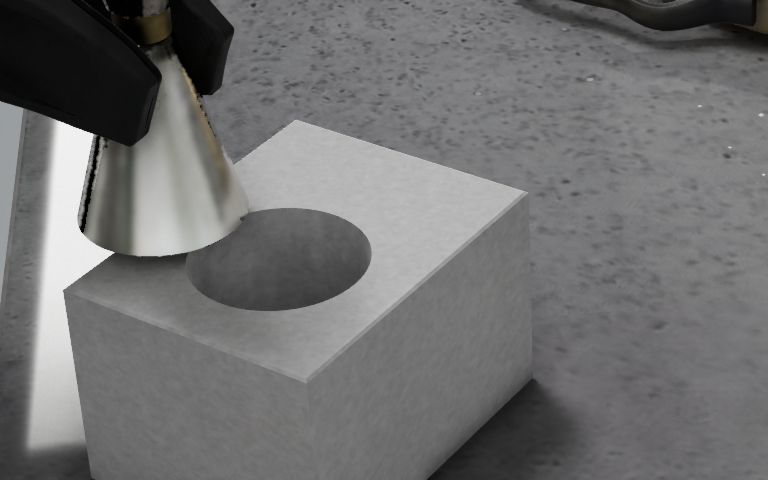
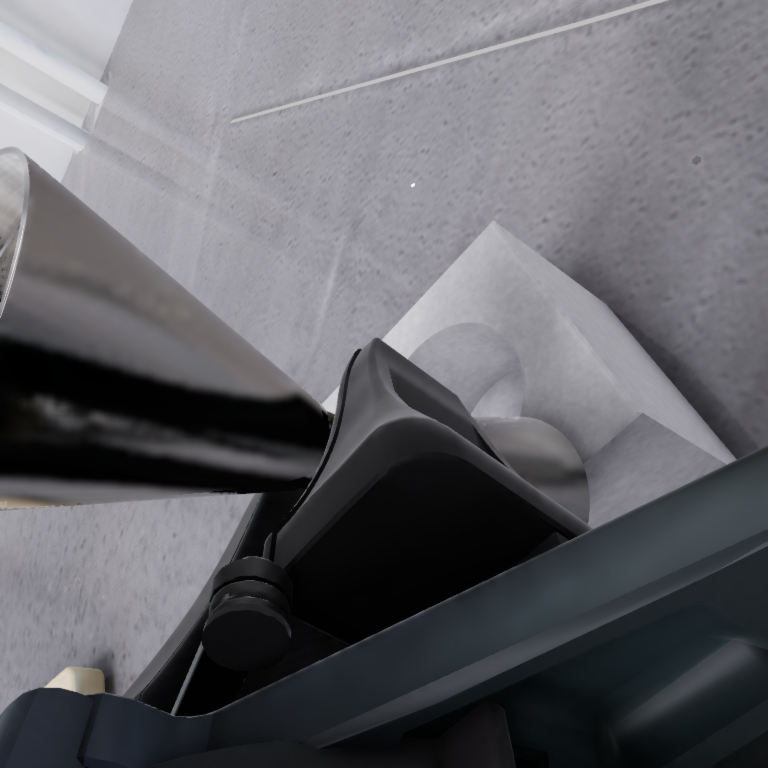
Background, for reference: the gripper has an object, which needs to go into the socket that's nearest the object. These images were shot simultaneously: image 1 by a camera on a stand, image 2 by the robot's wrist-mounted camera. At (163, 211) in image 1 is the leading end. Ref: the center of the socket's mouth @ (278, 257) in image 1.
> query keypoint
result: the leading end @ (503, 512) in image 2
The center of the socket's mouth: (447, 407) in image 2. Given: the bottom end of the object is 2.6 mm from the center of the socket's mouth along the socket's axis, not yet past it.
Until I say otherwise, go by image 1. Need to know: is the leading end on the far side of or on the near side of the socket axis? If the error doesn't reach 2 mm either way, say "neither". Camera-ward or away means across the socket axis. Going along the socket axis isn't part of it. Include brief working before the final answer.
Image 1: leading end at (163, 211), socket at (278, 257)
Image 2: leading end at (503, 512), socket at (447, 407)
Let g be the gap along the axis, d the offset away from image 1's camera, and s the offset to the right in image 1
s ≈ -26.1 mm
In image 1 it looks 13.8 mm out along the axis: 0.84 g + 0.55 d + 0.02 s = 13.8
In image 2 it looks 14.9 mm across the axis (down is positive): 0.97 d + 0.25 s = 14.9
Solving: g = 2.6 mm, d = 22.1 mm
Final answer: far side

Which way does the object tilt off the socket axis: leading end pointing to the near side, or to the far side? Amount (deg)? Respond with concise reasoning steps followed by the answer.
Leading end at (163, 211)
50 mm back along its center line: (142, 25)
If it were straight, that would be at (140, 28)
The difference has a component of 2.1 px to the far side
At about 2.01 px/mm, that's 2.1 / 2.01 = 1.0 mm
Its rear end leans asin(1.0 / 50) = 1° that way, so its leading end points to the near side
Final answer: near side, 1°
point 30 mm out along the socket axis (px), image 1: (268, 148)
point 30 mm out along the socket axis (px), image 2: (359, 365)
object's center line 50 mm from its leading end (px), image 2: (326, 453)
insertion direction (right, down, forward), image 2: [0.69, 0.32, 0.65]
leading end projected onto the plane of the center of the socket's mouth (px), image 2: (510, 514)
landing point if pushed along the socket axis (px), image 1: (164, 220)

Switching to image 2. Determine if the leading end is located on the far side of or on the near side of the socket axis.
near side

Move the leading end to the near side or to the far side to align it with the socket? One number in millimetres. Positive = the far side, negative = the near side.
29.7
